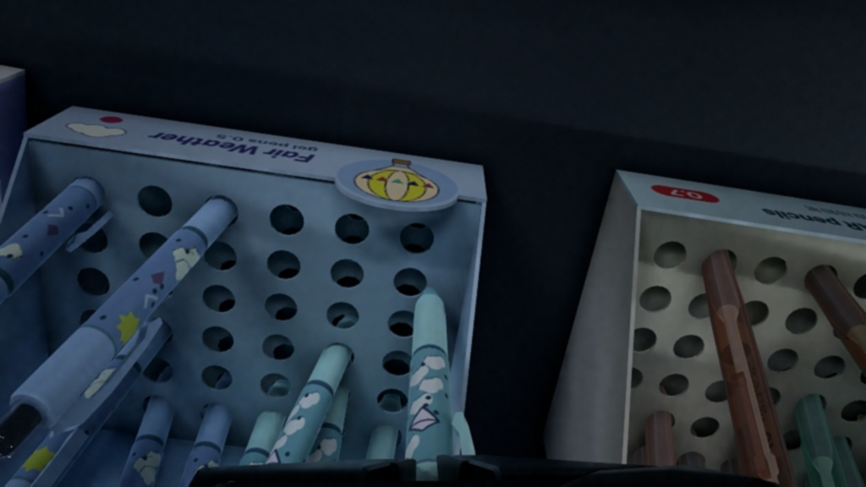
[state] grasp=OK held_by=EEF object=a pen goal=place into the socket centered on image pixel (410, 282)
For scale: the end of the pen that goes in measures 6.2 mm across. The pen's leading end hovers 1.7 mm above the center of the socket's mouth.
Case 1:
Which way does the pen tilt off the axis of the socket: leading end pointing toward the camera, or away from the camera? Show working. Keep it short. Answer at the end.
If it were straight, the pen would be seen about 29° from end-on
It's seen about 24° from end-on
Its back end leans 29 - 24 = 5° toward the camera, so its leading end points away from the camera
Answer: Away
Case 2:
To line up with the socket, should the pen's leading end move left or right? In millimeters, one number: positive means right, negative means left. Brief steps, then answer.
Leading end at (429, 289), socket at (410, 282)
Gap along the axis ≈ 1.7 mm
Pushed straight in, it lands at (429, 287)
Its miss has a component of 19.9 px right
Scale that way ≈ 2.86 px/mm
Offset = 19.9 / 2.86 = 7.0 mm
Answer: -7.0
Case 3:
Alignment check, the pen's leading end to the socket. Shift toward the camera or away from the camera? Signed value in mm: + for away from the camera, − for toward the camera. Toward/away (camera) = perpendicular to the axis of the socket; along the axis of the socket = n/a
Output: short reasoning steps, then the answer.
Leading end at (429, 289), socket at (410, 282)
Gap along the axis ≈ 1.7 mm
Pushed straight in, it lands at (429, 287)
Its miss has a component of 4.1 px away from the camera
Scale that way ≈ 2.52 px/mm
Offset = 4.1 / 2.52 = 1.6 mm
Answer: -1.6
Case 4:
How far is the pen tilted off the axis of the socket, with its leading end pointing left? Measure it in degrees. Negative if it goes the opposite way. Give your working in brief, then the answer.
Leading end at (429, 289)
50 mm back along its center line: (429, 360)
If it were straight, that would be at (428, 373)
The difference has a component of 0.6 px right
At about 3.5 px/mm, that's 0.6 / 3.5 = 0.2 mm
Its back end leans asin(0.2 / 50) = 0° that way
Answer: 0
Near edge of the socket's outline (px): (410, 267)
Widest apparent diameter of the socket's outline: 34 px
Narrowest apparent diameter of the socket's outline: 29 px
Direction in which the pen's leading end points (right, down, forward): [-0.01, -0.34, 0.94]
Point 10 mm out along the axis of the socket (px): (409, 296)
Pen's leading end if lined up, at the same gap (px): (409, 285)
